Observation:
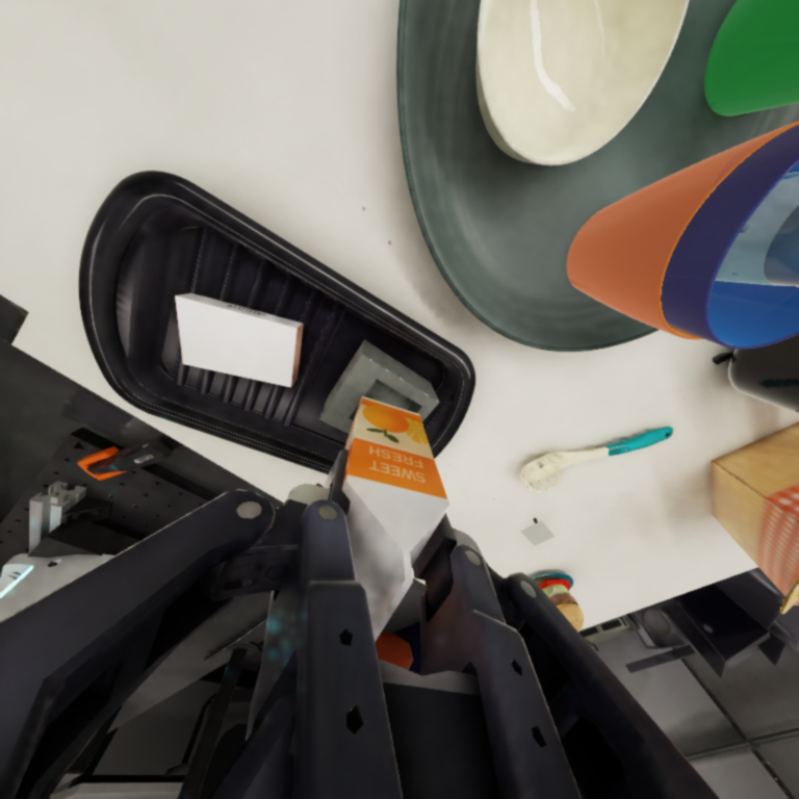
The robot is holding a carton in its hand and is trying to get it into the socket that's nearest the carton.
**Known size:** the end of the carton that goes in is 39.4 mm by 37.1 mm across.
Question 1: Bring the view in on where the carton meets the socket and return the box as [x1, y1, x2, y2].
[140, 320, 580, 760]
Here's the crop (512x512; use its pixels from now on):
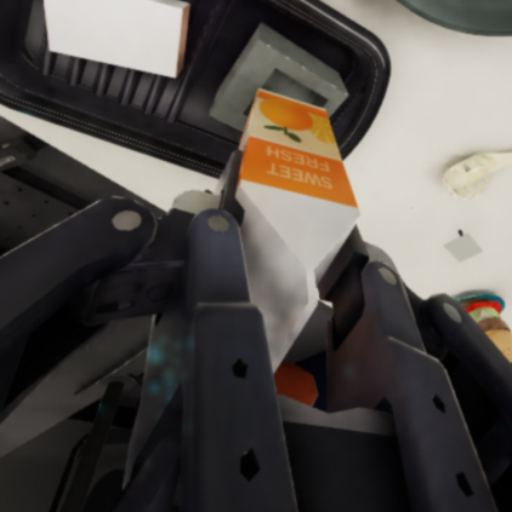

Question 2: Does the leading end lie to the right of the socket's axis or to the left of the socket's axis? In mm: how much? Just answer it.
left, 3 mm

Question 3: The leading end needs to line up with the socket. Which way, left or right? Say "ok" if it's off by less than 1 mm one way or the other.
right

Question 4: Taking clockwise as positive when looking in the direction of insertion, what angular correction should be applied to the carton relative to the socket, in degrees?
14°

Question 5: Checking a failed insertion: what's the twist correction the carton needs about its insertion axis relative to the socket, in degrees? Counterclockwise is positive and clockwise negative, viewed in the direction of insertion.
-14°

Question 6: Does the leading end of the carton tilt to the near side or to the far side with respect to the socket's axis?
far side

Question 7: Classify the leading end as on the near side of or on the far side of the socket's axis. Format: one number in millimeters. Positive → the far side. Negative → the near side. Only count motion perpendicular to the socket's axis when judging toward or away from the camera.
0

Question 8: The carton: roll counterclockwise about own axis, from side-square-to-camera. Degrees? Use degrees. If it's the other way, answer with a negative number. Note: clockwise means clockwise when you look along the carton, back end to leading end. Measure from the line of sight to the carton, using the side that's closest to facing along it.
-19

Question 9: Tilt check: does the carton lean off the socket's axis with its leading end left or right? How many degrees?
right, 1°

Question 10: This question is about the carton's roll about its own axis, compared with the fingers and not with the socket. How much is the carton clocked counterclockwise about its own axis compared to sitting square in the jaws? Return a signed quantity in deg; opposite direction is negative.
+7
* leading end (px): [282, 126]
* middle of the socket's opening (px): [285, 107]
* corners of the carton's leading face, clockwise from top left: [258, 87], [325, 108], [302, 160], [239, 142]
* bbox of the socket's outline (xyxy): [242, 67, 329, 140]
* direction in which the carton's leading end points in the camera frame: [-0.07, -0.40, 0.92]
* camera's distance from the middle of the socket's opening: 17.9 cm
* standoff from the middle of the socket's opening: 20 mm
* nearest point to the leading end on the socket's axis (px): [286, 125]
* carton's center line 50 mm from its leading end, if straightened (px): [284, 196]
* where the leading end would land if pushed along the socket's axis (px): [281, 107]
